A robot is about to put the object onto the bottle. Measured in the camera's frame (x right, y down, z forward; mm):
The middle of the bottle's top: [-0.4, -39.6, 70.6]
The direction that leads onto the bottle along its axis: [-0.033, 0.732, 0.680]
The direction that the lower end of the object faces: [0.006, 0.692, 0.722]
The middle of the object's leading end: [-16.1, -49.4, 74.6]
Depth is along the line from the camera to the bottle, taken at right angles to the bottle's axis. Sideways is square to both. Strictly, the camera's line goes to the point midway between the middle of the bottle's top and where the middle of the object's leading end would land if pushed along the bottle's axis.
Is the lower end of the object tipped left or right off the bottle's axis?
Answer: Right
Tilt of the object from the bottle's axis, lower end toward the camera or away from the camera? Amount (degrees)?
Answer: Away, 3°
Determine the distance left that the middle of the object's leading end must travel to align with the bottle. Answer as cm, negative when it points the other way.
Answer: -1.5
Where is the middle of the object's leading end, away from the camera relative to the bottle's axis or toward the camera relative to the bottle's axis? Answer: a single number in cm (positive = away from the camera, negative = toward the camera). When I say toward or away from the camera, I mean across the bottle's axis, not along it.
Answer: 1.1
